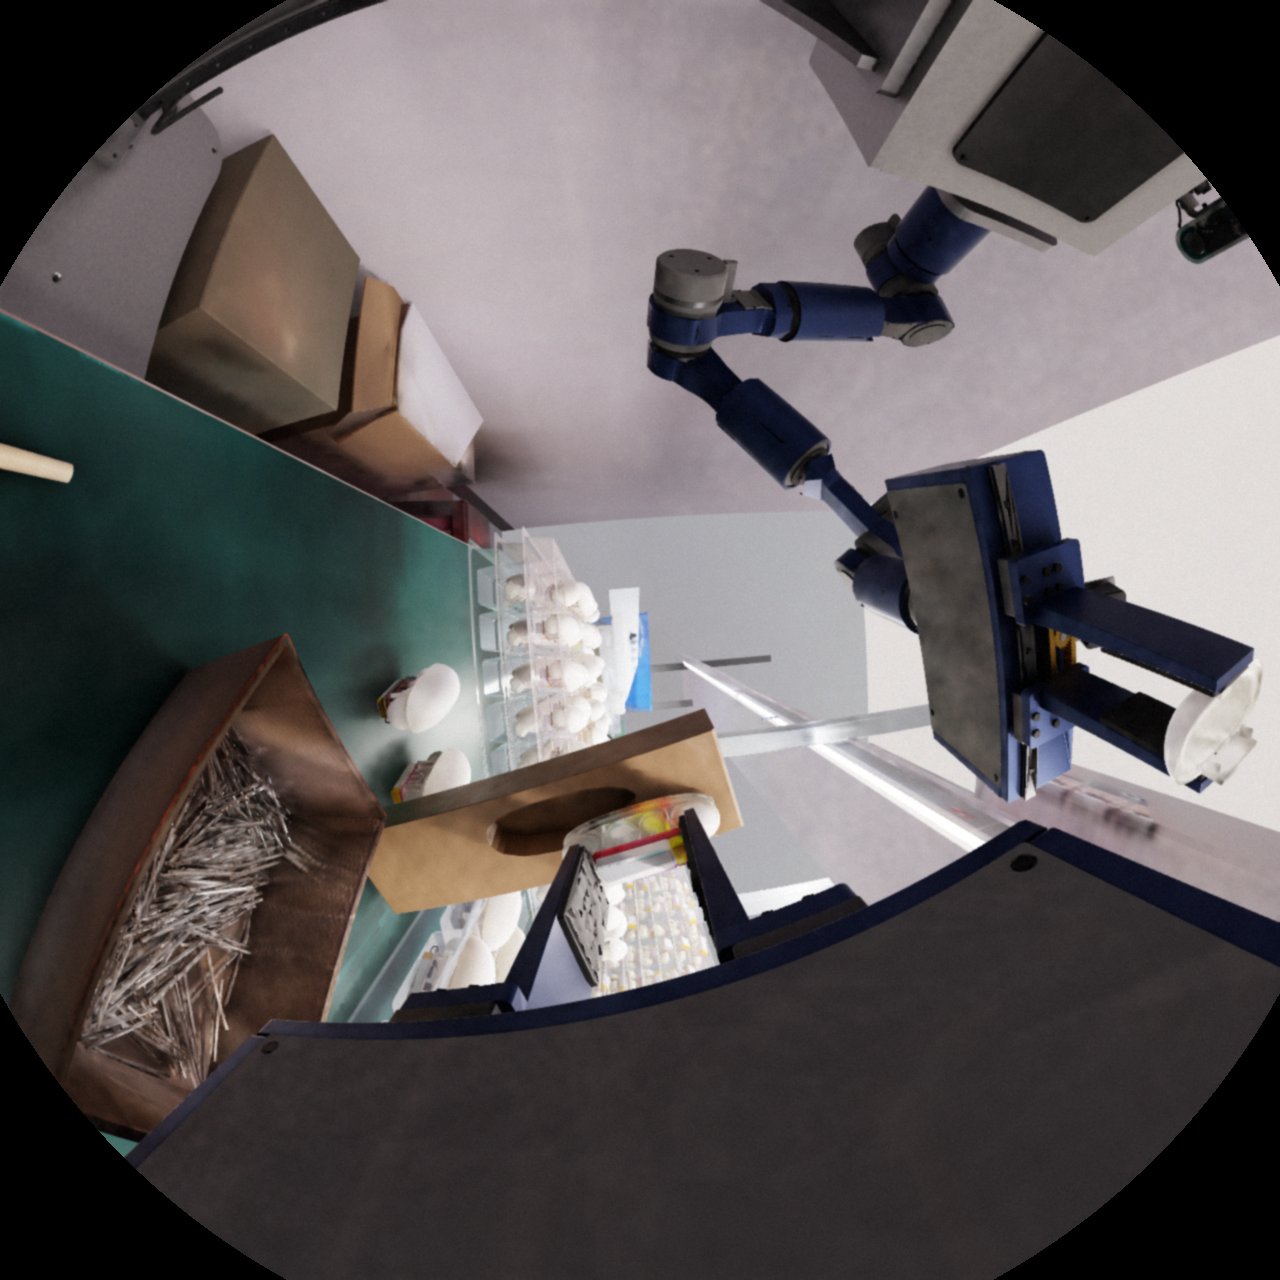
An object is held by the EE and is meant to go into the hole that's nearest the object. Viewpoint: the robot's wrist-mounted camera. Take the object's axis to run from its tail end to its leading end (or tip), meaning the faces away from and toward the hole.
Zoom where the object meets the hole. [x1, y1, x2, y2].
[340, 570, 840, 1070]
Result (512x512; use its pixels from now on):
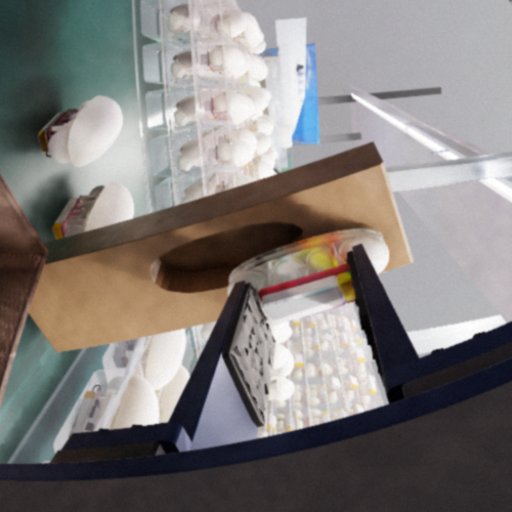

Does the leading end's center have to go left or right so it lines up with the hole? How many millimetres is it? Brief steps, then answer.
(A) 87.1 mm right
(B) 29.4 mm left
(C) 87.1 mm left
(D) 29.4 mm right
Leading end at [306, 263], hole at [226, 259]
Gap along the axis ≈ 3.1 mm
Pushed straight in, it lands at [305, 259]
Its miss has a component of 79.3 px right
Scale that way ≈ 2.7 px/mm
Offset = 79.3 / 2.7 = 29.4 mm
Answer: B

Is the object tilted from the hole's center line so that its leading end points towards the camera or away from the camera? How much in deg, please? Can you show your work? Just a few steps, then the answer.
If it were straight, the object would be seen about 35° from end-on
It's seen about 37° from end-on
Its tail end leans 37 - 35 = 2° away from the camera, so its leading end points towards the camera
Answer: towards, 2°
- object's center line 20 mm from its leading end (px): [310, 298]
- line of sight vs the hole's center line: 35°
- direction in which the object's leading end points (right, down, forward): [-0.07, -0.26, 0.96]
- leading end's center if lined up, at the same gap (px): [225, 264]
